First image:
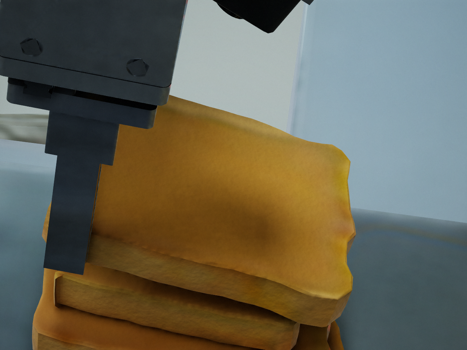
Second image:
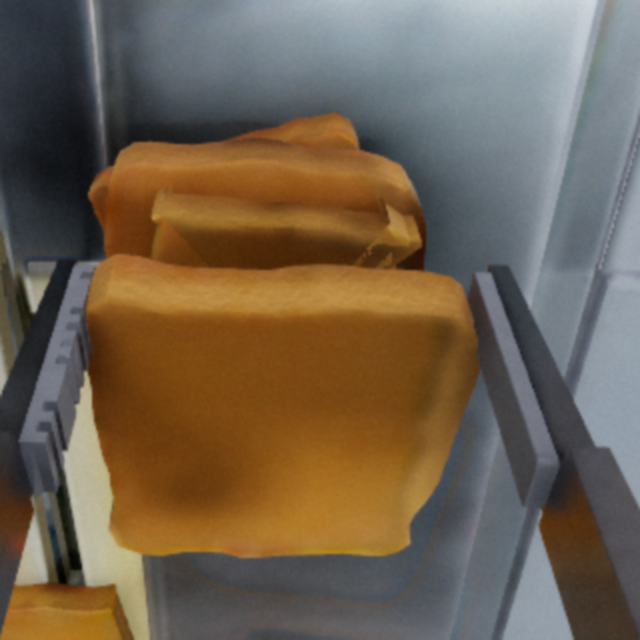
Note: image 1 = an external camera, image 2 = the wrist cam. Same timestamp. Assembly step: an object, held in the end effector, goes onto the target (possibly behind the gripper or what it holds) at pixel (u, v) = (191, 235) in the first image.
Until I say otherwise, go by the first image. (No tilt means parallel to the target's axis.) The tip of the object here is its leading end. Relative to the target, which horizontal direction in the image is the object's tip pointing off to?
Left

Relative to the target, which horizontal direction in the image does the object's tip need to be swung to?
Right

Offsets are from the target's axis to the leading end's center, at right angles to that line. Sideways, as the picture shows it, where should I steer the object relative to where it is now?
Further left

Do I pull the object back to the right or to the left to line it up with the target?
left

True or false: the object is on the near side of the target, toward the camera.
True
